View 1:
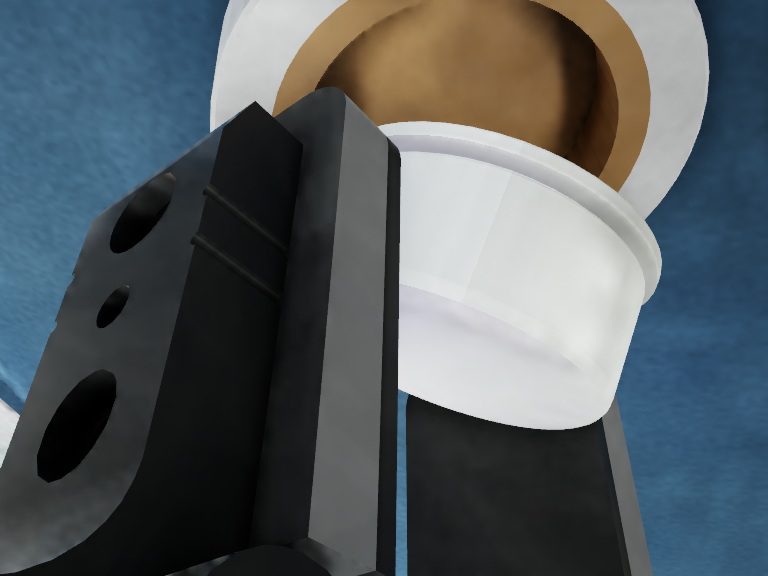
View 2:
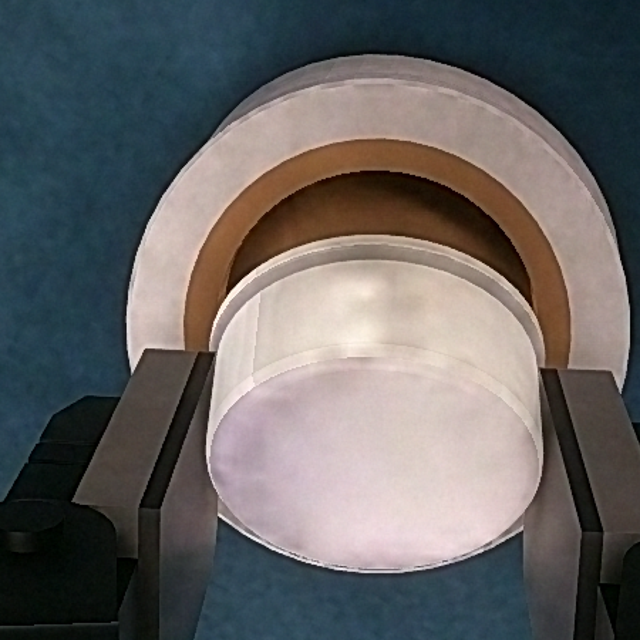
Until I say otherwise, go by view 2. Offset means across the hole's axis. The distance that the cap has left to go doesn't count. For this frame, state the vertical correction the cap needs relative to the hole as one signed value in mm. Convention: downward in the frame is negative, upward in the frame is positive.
-1 mm
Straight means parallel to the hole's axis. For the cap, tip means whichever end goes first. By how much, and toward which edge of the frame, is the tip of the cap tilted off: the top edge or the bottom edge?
34° toward the top edge
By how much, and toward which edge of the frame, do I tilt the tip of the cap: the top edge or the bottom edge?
34° toward the bottom edge
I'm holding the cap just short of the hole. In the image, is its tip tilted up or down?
Up
